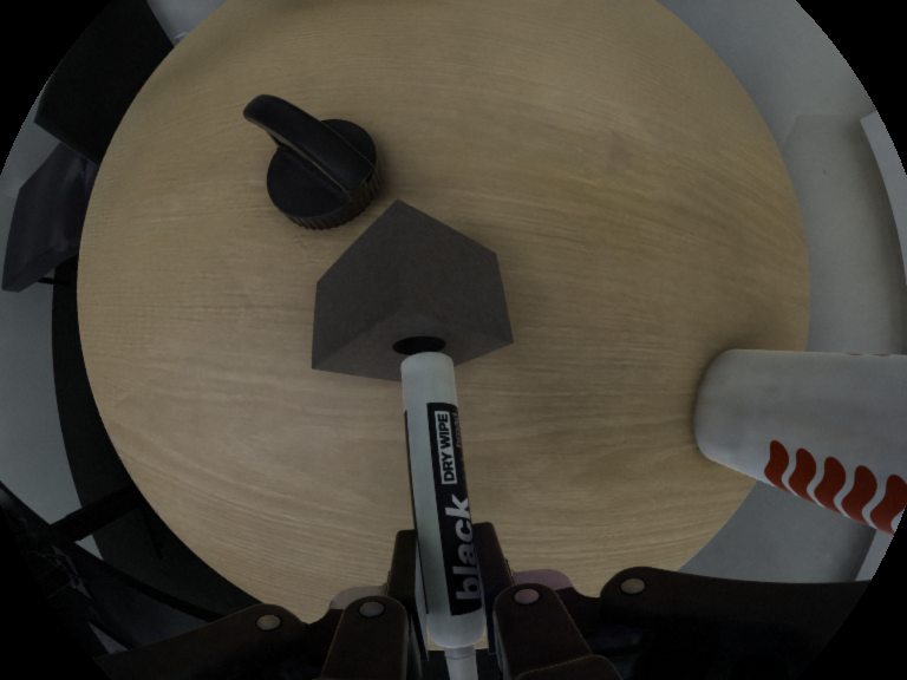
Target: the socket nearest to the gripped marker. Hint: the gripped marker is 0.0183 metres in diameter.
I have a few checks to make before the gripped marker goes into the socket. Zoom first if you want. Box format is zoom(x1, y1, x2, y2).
zoom(330, 270, 590, 530)
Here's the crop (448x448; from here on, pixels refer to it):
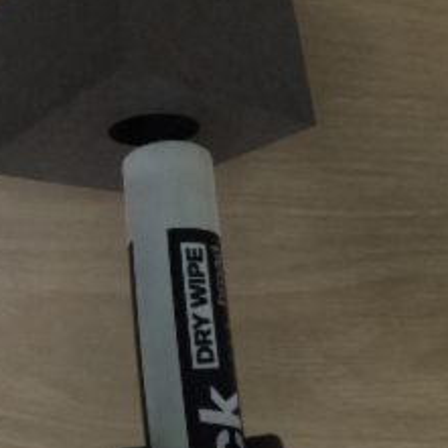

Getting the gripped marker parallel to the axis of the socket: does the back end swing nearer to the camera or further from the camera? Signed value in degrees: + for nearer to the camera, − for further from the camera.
-10
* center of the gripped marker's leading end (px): (167, 161)
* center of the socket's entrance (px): (154, 131)
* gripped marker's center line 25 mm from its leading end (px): (178, 280)
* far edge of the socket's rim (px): (155, 146)
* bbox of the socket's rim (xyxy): [107, 113, 200, 146]
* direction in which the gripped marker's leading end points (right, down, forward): [-0.11, -0.85, 0.52]
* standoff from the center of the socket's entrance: 0.69 cm
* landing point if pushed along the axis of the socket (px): (164, 130)
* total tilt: 10°
